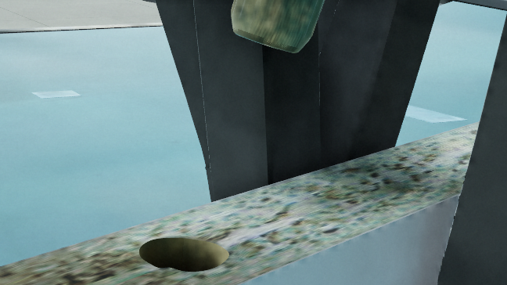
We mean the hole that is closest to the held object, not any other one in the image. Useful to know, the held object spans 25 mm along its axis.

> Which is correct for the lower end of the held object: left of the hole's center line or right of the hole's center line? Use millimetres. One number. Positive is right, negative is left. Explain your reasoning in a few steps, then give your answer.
Leading end at [265, 44], hole at [184, 253]
Gap along the axis ≈ 18.4 mm
Pushed straight in, it lands at [245, 233]
Its miss has a component of 59.1 px right
Scale that way ≈ 10.36 px/mm
Offset = 59.1 / 10.36 = 5.7 mm
=> 5.7
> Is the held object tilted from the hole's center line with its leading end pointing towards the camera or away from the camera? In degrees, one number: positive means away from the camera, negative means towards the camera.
-7
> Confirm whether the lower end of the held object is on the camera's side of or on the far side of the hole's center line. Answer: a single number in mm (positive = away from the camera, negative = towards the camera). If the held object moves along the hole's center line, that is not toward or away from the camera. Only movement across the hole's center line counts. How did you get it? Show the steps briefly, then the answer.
Leading end at [265, 44], hole at [184, 253]
Gap along the axis ≈ 18.4 mm
Pushed straight in, it lands at [245, 233]
Its miss has a component of 25.7 px away from the camera
Scale that way ≈ 4.09 px/mm
Offset = 25.7 / 4.09 = 6.3 mm
=> 6.3
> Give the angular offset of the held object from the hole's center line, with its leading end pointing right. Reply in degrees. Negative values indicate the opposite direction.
-13
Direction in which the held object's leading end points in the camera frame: [-0.29, 0.90, 0.33]
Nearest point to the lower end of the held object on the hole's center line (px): [198, 53]
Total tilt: 14°
